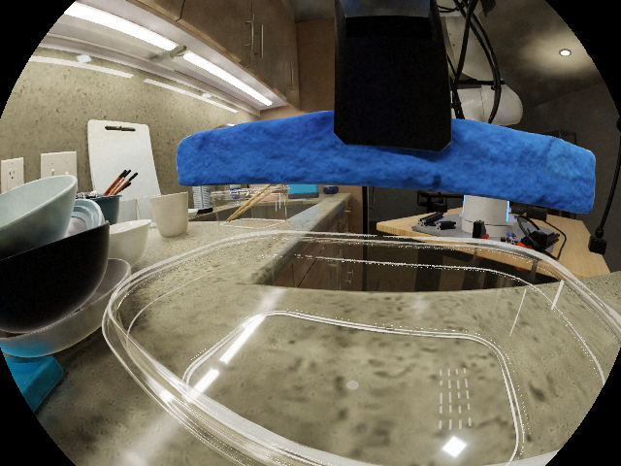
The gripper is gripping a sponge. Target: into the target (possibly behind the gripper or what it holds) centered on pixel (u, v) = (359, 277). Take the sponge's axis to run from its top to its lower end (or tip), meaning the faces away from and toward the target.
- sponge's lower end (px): (383, 183)
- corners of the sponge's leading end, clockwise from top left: (170, 188), (281, 179), (494, 193), (600, 219)
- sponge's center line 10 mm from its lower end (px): (384, 153)
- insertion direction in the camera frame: [0.06, 0.97, 0.23]
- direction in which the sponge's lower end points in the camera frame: [-0.01, 0.97, 0.24]
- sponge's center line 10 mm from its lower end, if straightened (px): (382, 153)
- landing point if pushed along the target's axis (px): (382, 272)
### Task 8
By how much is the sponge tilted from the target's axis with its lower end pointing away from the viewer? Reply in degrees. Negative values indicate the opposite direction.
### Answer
0
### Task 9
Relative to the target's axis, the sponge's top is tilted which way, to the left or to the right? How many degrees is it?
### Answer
right, 4°
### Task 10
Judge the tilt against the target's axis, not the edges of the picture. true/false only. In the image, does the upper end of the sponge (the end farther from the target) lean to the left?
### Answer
false
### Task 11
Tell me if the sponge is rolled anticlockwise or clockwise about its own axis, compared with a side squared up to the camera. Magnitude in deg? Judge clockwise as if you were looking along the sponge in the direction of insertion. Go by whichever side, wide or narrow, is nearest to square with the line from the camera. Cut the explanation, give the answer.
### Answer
clockwise, 3°
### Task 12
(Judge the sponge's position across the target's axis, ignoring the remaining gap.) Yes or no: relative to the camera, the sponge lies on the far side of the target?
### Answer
Yes
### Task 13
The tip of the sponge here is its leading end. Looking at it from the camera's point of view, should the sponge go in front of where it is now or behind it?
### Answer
front
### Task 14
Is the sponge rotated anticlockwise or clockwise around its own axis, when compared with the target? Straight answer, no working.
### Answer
anticlockwise
